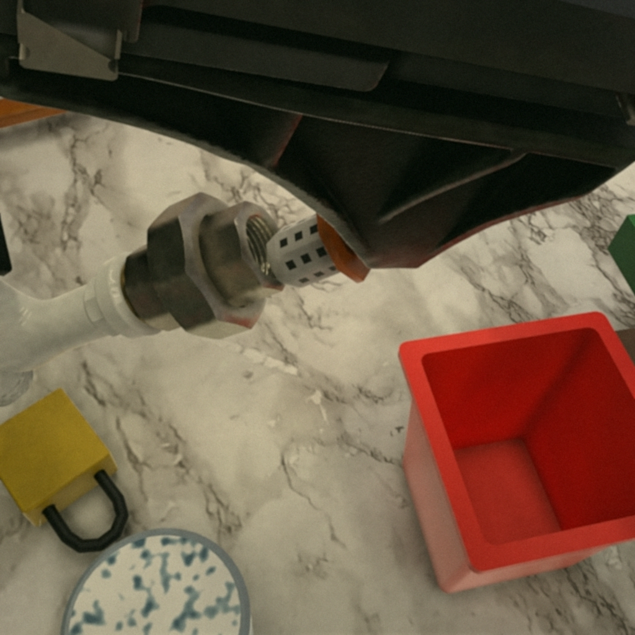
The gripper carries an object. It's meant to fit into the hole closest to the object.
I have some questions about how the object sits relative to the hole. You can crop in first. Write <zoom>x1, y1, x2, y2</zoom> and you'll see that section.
<zoom>240, 210, 390, 360</zoom>
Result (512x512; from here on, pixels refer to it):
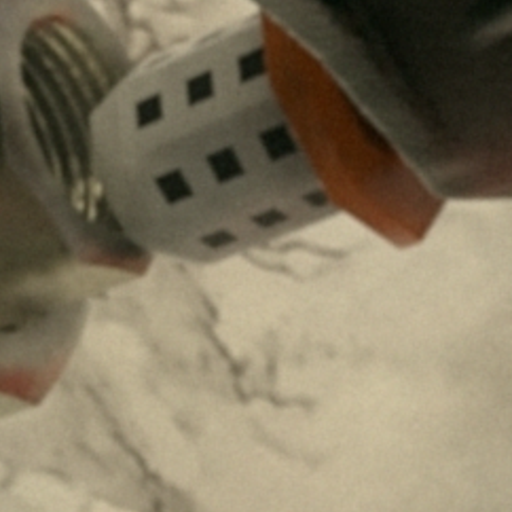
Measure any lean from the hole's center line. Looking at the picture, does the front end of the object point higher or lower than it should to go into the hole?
lower
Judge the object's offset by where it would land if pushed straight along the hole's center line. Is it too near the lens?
No
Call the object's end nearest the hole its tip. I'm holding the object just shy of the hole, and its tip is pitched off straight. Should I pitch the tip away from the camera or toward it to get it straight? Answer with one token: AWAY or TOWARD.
TOWARD
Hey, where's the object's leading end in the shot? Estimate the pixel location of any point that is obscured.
(140, 178)
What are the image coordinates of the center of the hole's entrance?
(90, 120)
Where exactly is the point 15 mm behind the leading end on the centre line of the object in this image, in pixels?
(288, 114)
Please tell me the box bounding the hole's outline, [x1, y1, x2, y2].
[24, 11, 151, 229]
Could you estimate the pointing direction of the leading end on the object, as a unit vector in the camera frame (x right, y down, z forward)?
[-0.83, 0.31, 0.46]
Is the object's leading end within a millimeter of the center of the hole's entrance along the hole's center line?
Yes
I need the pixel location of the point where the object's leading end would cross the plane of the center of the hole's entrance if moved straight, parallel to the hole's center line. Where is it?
(135, 180)
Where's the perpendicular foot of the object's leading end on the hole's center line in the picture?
(95, 118)
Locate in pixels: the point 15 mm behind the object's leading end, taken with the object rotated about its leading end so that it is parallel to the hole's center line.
(293, 122)
